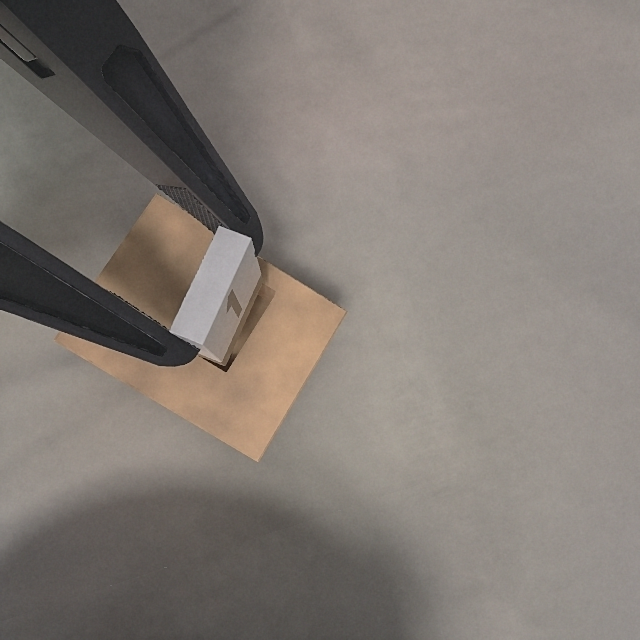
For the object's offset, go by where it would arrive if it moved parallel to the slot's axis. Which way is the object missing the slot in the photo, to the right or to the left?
It's missing it to the left.
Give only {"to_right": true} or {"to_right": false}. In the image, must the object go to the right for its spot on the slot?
{"to_right": true}
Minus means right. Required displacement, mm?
-1.5 mm
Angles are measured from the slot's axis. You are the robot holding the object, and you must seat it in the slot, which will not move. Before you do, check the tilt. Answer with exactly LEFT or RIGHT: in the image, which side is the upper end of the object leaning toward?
LEFT
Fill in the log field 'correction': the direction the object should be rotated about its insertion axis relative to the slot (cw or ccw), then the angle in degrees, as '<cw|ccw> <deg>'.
cw 8
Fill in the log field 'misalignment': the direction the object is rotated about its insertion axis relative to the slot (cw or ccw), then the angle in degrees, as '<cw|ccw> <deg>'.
ccw 8
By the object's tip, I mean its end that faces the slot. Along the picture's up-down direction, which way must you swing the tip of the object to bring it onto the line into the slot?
Upward
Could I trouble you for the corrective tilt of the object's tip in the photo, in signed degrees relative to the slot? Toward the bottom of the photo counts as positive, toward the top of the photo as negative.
-5°
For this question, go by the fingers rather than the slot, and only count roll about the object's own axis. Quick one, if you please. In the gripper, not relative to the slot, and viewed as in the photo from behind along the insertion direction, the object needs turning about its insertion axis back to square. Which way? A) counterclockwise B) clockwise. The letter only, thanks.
B
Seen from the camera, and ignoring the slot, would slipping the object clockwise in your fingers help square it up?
Yes
